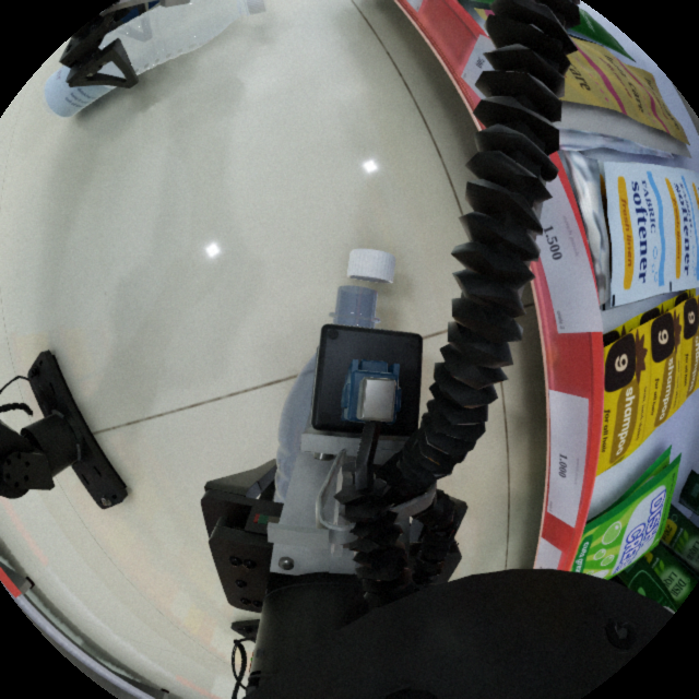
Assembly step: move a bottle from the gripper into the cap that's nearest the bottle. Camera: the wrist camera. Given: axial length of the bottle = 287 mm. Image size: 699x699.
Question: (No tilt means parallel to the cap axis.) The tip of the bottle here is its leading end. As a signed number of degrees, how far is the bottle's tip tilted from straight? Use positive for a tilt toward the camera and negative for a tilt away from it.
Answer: -9°

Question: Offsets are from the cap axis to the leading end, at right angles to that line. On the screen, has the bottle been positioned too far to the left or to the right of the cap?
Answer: It has been positioned too far to the left.

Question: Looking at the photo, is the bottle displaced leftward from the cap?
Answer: Yes

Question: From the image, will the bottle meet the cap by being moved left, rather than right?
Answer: No
